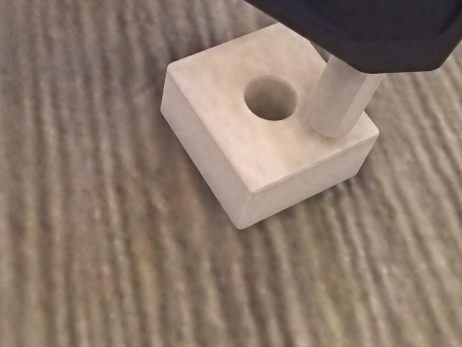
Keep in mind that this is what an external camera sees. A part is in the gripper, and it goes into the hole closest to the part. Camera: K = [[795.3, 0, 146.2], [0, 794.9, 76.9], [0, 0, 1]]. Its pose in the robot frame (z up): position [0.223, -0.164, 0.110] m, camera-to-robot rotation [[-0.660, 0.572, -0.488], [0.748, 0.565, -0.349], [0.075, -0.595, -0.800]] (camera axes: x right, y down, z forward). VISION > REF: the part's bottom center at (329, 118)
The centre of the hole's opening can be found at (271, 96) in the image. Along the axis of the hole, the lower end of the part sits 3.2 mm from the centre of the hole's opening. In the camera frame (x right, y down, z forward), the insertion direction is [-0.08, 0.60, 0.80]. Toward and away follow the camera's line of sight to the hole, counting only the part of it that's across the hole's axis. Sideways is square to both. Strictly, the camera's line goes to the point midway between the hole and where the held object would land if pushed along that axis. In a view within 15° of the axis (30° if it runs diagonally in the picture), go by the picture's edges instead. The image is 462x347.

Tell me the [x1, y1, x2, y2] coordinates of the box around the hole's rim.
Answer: [245, 75, 297, 119]
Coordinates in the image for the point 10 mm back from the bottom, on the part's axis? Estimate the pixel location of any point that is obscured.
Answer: (345, 86)
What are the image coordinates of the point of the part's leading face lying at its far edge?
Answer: (336, 99)
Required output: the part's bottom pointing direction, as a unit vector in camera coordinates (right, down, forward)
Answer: [-0.09, 0.57, 0.82]
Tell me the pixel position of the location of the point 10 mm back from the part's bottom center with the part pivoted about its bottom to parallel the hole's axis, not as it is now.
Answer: (344, 84)
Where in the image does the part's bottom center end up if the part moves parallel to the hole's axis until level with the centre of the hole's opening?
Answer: (324, 128)
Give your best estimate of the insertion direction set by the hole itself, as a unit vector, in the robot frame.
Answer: [0.00, 0.00, -1.00]
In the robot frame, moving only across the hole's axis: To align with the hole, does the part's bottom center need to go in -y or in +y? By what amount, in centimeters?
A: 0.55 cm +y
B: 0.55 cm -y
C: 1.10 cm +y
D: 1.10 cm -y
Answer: D
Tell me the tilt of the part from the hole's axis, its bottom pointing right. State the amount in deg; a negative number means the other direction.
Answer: -1.4
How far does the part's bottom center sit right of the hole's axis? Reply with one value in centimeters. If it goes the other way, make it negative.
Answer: +1.09
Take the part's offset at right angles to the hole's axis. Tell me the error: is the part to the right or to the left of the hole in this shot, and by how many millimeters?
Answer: To the right, 10.9 millimeters
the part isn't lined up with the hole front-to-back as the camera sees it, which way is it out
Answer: forward, toward the camera
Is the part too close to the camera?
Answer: Yes.
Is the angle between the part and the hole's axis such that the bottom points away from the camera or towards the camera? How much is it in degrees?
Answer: 1.3° away
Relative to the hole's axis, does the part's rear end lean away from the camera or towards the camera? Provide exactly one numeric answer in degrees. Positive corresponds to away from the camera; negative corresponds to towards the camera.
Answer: -1.3
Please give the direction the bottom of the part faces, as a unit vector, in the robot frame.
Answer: [-0.01, -0.03, -1.00]
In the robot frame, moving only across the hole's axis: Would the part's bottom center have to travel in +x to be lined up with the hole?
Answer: yes
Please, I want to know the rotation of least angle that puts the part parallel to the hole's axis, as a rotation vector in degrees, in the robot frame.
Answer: [2, -1, 0]
